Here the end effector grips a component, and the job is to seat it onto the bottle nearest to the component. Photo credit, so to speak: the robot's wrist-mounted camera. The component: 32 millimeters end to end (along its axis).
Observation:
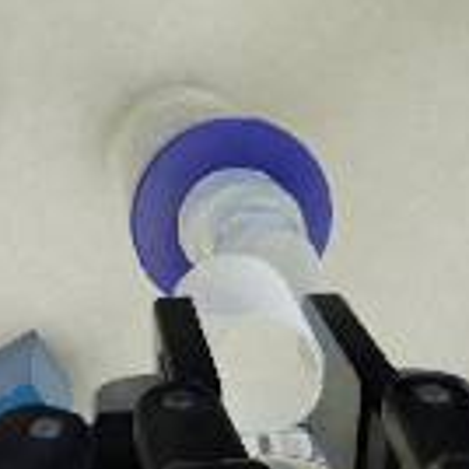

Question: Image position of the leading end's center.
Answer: [230, 312]
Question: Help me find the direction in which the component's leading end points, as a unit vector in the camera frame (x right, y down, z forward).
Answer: [-0.02, -0.35, 0.94]
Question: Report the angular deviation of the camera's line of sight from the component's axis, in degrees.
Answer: 23.4
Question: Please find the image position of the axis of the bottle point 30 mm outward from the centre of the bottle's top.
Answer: [314, 318]
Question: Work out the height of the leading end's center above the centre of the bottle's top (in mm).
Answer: 2.0
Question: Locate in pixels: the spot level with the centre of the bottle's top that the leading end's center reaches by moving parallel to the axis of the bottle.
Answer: [228, 309]
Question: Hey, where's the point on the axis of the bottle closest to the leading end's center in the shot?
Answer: [279, 275]
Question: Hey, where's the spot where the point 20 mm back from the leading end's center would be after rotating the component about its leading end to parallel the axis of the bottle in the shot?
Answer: [248, 345]
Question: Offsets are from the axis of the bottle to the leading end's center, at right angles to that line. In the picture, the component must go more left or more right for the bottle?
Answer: More right
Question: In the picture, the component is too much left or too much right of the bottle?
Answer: Too much left
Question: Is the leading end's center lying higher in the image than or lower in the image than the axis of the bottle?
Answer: Lower
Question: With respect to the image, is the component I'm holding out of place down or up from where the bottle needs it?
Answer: down
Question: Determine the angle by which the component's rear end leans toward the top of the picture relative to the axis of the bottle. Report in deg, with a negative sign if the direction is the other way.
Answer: -3.8
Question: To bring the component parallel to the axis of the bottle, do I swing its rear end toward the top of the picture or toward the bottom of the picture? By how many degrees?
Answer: 3.8° up
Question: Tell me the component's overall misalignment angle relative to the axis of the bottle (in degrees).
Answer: 3.9
